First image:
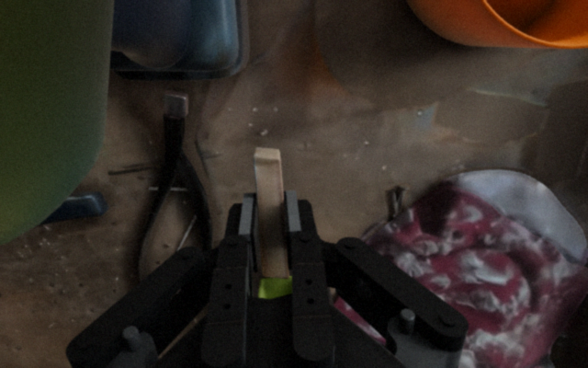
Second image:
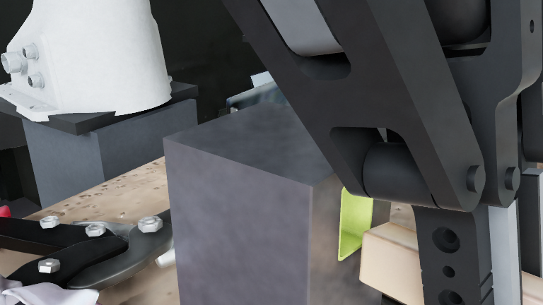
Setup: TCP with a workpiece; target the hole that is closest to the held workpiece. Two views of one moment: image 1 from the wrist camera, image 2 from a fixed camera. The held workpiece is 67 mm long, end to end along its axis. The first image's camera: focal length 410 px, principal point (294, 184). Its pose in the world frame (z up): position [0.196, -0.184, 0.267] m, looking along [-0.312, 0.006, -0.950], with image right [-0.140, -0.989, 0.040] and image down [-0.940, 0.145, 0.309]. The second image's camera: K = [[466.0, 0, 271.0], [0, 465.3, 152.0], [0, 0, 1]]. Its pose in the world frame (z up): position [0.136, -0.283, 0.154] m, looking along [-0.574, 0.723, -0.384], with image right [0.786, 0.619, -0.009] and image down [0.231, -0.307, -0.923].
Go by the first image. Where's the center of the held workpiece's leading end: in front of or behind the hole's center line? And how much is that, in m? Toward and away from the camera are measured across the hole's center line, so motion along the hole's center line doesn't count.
Behind, 0.0106 m
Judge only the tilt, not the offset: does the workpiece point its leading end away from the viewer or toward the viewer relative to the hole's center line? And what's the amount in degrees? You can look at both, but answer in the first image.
Away, 1.1°
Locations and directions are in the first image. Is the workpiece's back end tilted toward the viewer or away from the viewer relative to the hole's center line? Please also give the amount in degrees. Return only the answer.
Toward, 1.1°
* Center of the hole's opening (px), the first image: (279, 289)
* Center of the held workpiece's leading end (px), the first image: (276, 270)
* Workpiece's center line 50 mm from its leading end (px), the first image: (271, 183)
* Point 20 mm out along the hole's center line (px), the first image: (273, 256)
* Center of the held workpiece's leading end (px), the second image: (371, 249)
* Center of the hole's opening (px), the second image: (357, 216)
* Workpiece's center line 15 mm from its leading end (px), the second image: (414, 269)
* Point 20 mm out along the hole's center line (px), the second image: (419, 237)
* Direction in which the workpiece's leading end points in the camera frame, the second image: [-0.72, -0.25, 0.65]
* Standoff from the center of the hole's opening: 0.0054 m
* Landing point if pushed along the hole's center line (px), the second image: (355, 244)
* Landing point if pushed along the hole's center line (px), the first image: (277, 279)
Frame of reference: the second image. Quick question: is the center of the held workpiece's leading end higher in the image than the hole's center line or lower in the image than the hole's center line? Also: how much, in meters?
Lower, 0.0084 m
